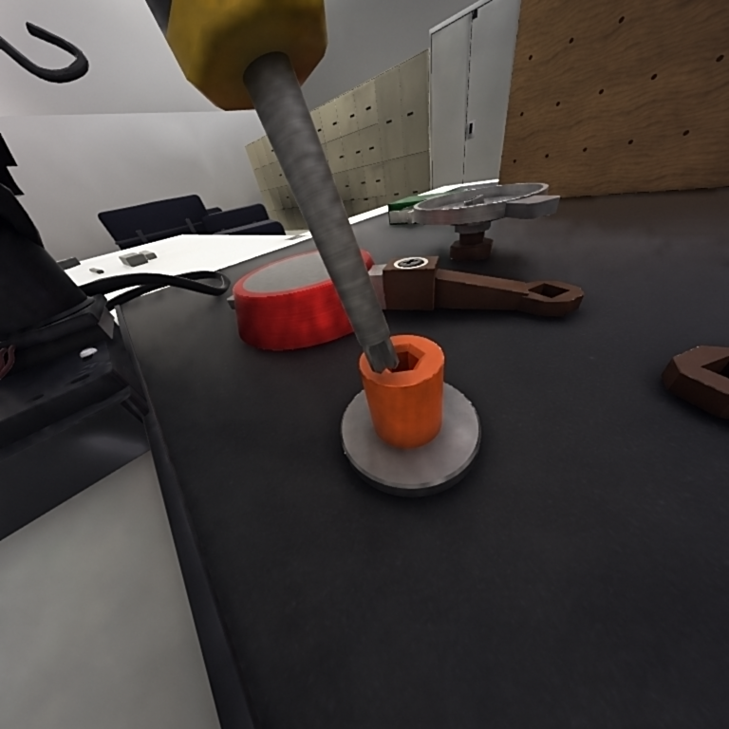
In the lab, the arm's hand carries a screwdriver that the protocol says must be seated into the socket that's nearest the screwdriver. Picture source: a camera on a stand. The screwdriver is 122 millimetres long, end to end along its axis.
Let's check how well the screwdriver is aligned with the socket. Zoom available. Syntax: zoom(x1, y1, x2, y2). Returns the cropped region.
zoom(330, 260, 530, 460)
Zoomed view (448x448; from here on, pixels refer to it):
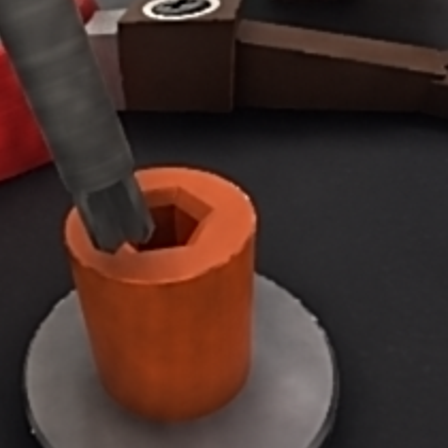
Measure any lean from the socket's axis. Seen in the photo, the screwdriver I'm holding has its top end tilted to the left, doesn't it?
Yes
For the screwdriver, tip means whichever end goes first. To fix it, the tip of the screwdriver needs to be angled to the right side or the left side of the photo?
It needs to be angled to the left side.
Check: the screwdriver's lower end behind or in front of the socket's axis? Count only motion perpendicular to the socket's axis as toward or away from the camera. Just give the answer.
In front
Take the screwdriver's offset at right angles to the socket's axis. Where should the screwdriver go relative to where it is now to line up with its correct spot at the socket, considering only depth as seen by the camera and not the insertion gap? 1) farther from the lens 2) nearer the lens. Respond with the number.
1
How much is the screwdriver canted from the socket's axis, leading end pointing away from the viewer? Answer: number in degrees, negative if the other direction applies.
-6
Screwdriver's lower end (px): (125, 237)
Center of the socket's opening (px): (156, 217)
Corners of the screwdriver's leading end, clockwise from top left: (96, 233), (147, 214), (158, 242), (102, 262)
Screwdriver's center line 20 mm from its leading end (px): (69, 99)
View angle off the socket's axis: 53°
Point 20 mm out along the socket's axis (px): (142, 91)
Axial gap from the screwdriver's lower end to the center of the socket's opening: 4.2 mm
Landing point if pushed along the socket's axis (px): (129, 261)
